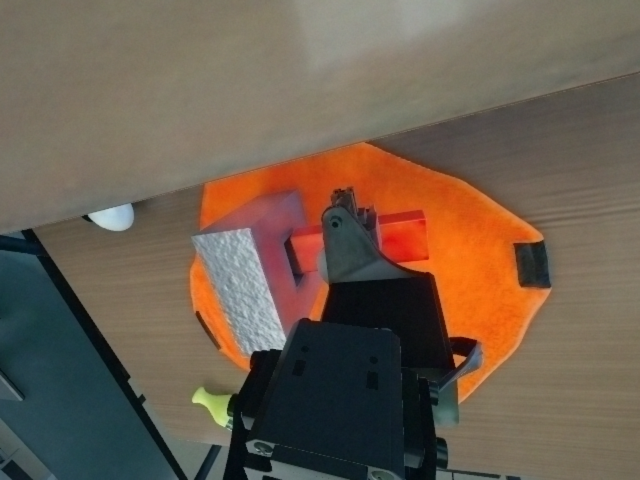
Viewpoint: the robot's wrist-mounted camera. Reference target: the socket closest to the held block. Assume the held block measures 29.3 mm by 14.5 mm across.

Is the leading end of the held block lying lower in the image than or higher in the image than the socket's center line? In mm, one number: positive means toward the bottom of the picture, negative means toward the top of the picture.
-6.1
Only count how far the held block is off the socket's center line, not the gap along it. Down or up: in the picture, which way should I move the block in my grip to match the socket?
down
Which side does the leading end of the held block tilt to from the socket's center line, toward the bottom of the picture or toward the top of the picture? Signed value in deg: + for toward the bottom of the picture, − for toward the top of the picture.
1
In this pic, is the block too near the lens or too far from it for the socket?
Too far
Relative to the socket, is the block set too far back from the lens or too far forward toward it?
Too far back from the lens, 5.4 mm.
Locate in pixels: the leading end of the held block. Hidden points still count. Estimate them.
[297, 250]
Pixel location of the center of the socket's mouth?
[294, 259]
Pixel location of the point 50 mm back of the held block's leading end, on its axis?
[368, 241]
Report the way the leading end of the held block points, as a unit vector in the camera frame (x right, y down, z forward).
[-0.95, 0.13, 0.27]
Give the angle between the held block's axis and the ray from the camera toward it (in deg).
69°
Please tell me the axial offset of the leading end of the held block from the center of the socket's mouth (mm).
0.7 mm
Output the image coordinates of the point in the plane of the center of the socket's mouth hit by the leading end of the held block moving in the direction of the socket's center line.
[296, 250]
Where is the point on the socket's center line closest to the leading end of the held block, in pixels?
[295, 259]
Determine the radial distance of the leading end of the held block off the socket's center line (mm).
8.1 mm
